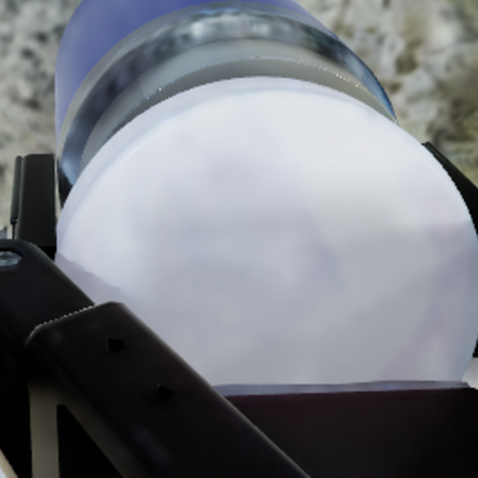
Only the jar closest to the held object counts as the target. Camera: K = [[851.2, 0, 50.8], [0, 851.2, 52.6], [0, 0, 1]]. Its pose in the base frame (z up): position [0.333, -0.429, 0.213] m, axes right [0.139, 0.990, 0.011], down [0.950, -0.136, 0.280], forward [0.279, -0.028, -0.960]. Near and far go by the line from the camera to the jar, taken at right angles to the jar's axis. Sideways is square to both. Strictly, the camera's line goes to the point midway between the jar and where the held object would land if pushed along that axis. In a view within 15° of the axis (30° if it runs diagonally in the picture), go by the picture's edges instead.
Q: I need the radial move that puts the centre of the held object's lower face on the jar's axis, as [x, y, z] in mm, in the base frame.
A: [-5.5, 2.0, 0.0]
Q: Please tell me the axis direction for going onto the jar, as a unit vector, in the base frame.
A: [0.00, 0.00, -1.00]
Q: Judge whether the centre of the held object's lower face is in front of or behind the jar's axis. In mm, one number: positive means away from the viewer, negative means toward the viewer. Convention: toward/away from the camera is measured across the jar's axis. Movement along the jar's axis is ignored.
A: 5
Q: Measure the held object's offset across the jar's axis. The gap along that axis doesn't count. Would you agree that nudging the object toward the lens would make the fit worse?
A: No
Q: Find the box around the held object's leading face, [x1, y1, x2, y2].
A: [49, 77, 455, 462]
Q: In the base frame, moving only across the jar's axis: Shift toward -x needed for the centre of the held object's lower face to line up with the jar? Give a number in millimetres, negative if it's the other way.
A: 6
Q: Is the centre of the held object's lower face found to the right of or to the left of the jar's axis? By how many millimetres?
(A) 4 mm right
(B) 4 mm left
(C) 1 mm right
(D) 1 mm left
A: B
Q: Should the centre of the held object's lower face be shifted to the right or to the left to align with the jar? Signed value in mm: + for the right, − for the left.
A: 4
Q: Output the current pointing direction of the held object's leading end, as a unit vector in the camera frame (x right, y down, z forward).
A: [0.00, -0.14, 0.99]
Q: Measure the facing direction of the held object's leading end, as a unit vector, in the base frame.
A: [0.15, -0.01, -0.99]
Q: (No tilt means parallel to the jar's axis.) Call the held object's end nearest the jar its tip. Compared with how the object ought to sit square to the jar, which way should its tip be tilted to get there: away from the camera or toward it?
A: Toward it
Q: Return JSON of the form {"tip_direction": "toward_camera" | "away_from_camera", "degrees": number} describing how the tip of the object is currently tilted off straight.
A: {"tip_direction": "away_from_camera", "degrees": 8}
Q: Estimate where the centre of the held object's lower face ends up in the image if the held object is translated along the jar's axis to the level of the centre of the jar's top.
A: [240, 251]
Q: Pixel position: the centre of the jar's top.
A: [249, 220]
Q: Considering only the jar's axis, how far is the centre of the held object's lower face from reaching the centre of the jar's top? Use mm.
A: 8 mm
